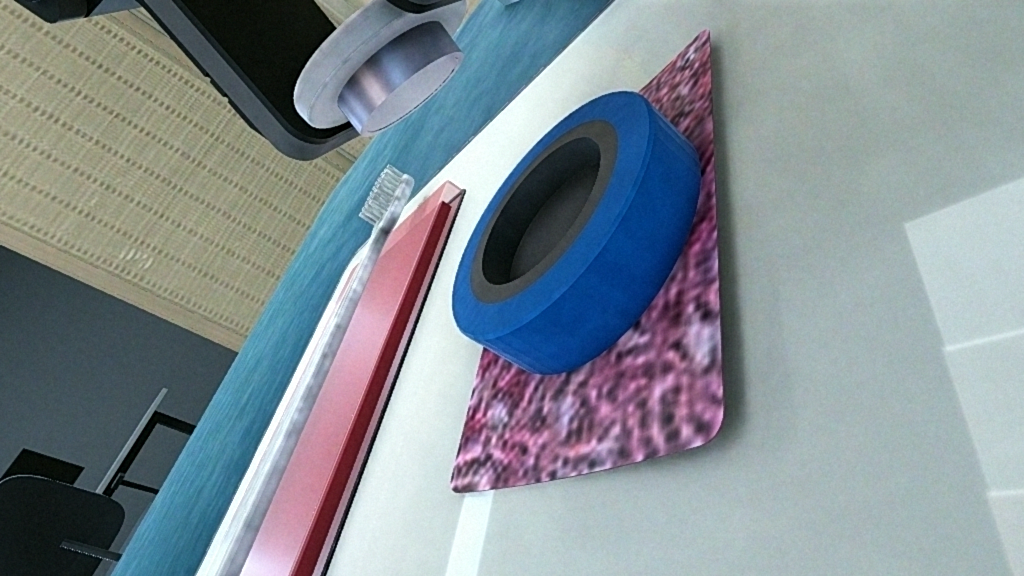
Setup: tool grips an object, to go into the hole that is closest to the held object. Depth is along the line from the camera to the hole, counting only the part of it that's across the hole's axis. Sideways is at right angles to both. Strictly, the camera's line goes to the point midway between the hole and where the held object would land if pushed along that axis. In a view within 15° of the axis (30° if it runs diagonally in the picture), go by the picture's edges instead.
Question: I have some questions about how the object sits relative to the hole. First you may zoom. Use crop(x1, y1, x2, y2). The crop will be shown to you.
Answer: crop(240, 0, 710, 470)
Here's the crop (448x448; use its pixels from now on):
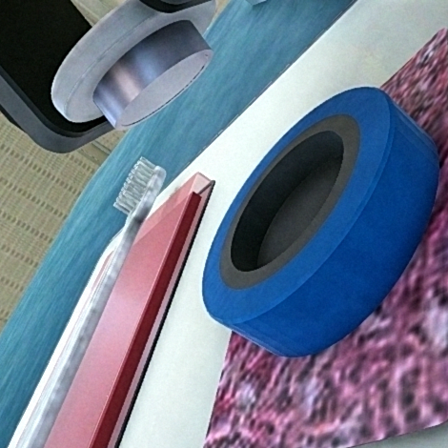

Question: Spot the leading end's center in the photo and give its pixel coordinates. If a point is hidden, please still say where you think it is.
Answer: (164, 91)

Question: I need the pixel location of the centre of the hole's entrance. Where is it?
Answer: (282, 199)

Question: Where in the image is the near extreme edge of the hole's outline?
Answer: (310, 223)

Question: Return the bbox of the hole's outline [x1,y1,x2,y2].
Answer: [230, 130, 343, 271]

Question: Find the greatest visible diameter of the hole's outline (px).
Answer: 169

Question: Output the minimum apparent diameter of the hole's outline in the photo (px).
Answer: 64

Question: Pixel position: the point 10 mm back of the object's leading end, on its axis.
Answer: (122, 36)

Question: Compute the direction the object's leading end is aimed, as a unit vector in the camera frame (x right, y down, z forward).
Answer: [0.60, 0.78, 0.18]

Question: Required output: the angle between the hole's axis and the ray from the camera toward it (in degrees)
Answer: 67.8

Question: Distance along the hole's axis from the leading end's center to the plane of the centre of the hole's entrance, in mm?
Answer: 27.5 mm

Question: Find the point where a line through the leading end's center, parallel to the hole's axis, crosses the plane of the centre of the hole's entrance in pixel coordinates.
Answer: (293, 191)

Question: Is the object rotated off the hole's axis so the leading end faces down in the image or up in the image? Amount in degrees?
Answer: 16.0° down

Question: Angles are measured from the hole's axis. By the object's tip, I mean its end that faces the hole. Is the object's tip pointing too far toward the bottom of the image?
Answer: Yes

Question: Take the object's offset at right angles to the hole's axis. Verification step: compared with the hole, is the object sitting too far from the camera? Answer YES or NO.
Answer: NO

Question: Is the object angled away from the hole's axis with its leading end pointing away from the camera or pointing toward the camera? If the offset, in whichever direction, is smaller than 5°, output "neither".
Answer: toward

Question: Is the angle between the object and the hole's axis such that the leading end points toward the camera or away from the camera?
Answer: toward
